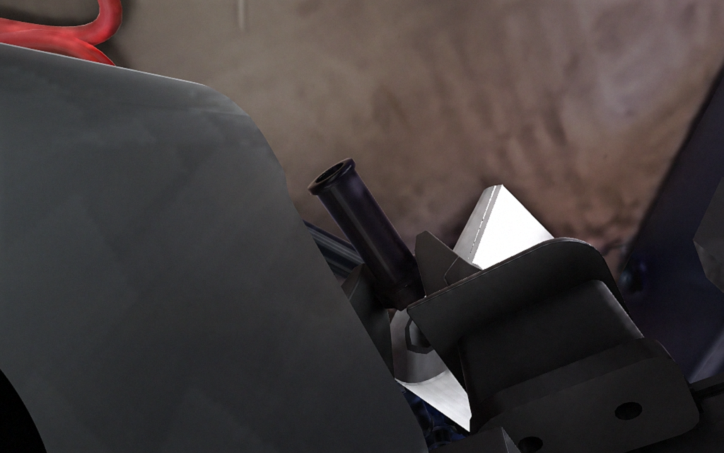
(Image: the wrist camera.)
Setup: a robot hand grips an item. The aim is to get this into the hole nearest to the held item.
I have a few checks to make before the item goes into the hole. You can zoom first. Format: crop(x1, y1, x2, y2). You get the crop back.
crop(250, 150, 500, 400)
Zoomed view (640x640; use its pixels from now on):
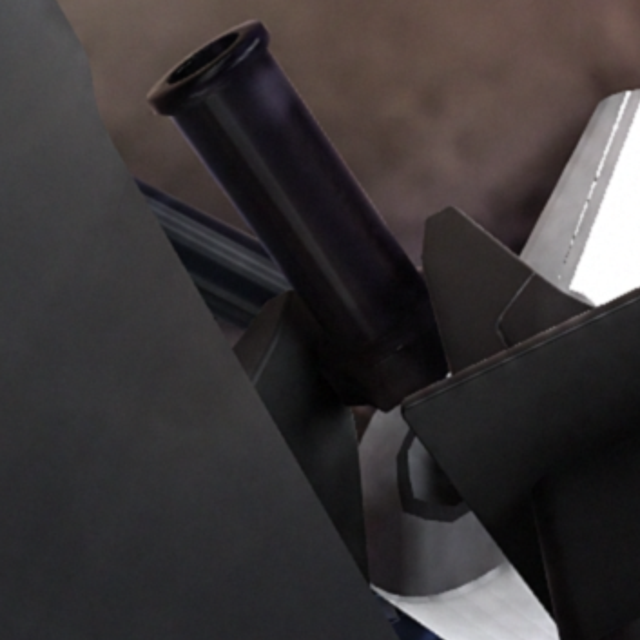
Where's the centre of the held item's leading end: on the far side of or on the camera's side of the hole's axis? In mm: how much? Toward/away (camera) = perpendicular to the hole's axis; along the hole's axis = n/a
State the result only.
far side, 4.4 mm
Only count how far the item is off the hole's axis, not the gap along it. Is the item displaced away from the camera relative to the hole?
Yes
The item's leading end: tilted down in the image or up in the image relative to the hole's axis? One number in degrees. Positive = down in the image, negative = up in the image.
14
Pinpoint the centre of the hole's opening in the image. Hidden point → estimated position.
x=469, y=430
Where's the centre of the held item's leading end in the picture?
x=412, y=360
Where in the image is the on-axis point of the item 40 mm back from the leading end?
x=232, y=101
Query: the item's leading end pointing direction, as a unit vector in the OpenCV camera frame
[0.54, 0.78, 0.31]
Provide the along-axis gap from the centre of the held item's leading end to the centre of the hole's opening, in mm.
9.8 mm
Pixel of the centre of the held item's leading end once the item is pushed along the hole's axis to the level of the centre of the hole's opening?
x=465, y=403
